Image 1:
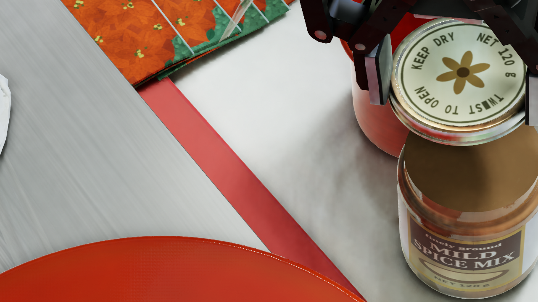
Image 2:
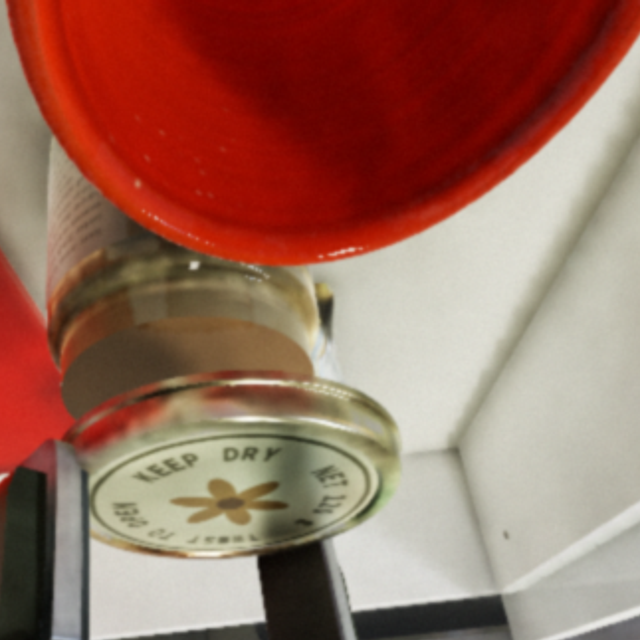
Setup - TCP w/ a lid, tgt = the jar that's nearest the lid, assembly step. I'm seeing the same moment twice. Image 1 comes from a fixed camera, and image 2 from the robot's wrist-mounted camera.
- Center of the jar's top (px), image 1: [472, 152]
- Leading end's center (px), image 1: [463, 82]
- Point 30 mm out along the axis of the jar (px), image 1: [473, 118]
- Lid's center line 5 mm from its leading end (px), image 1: [463, 76]
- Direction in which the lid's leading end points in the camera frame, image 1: [0.14, 0.56, 0.82]
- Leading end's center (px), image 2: [227, 469]
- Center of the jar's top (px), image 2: [189, 395]
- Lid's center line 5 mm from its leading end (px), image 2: [229, 490]
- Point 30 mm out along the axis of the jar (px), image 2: [199, 499]
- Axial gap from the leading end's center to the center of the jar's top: 31.0 mm
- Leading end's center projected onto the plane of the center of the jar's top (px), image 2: [215, 351]
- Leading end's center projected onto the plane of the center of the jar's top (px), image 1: [463, 118]
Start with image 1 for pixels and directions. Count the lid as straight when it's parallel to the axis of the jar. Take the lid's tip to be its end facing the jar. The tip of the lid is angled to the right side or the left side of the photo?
It is angled to the right side.
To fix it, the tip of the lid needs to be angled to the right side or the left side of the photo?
It needs to be angled to the left side.
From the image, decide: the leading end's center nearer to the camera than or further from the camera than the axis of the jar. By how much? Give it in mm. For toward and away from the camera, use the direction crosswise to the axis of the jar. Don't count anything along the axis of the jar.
20.0 mm further
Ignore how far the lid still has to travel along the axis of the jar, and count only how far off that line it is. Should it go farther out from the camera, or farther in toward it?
Farther in toward the camera, 20.0 mm.
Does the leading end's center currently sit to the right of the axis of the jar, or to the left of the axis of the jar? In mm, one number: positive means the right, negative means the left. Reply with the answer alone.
-4.9
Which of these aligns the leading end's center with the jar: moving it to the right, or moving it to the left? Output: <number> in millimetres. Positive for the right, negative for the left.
+4.9
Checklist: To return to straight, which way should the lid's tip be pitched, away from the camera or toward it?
The tip should be pitched 2° away from the camera.
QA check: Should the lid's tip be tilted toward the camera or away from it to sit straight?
The tip should be tilted 2° away from the camera.
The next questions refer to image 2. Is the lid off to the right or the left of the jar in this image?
The right
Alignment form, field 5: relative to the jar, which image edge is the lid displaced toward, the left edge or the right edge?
Right edge
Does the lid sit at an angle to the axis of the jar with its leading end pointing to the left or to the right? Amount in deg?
1° right
